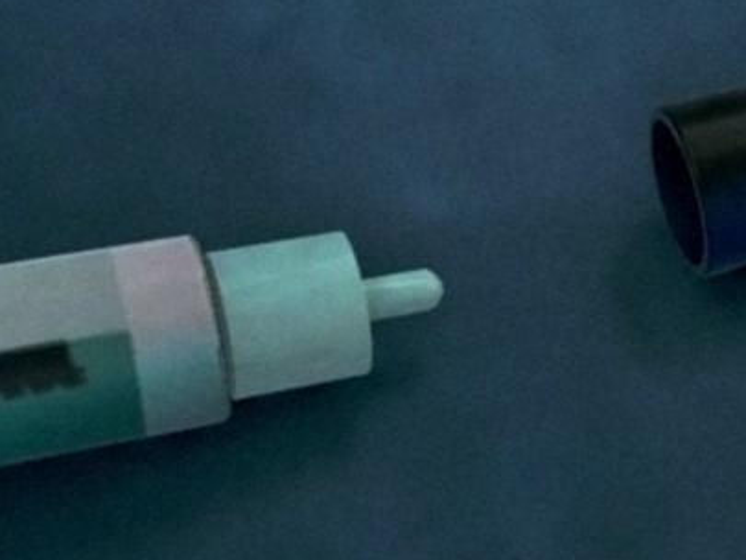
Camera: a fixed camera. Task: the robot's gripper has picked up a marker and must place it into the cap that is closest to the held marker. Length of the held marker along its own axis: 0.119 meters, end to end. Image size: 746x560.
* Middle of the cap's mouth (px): x=677, y=192
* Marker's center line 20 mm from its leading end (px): x=209, y=328
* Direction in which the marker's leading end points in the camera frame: [0.91, -0.18, 0.38]
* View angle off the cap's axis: 77°
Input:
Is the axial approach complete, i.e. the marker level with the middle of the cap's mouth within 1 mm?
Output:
No
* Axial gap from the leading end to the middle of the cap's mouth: 22.8 mm
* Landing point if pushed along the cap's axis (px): x=684, y=218
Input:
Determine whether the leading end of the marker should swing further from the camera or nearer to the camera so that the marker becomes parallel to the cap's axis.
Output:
Nearer
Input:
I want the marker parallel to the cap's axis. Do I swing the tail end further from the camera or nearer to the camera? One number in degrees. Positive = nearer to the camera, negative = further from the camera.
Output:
-7
